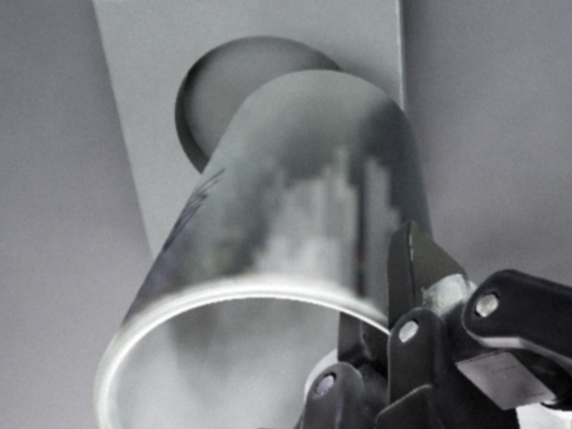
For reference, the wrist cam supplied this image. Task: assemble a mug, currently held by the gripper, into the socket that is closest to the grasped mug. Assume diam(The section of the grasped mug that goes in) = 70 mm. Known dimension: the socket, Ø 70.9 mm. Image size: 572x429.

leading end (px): [322, 154]
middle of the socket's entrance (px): [271, 126]
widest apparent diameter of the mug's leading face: 190 px
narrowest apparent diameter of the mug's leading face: 163 px
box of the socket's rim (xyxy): [175, 35, 368, 207]
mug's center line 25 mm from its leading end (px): [316, 192]
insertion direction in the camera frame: [0.06, -0.50, 0.86]
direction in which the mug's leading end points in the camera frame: [0.04, -0.50, 0.86]
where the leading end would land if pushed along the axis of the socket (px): [325, 140]
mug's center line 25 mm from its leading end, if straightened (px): [314, 192]

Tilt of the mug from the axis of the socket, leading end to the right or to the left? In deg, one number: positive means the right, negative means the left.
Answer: -1

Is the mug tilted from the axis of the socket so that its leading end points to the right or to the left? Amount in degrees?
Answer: 1° left

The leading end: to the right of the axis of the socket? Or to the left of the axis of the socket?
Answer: right

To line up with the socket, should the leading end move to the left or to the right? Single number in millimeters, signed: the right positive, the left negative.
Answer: -20.6
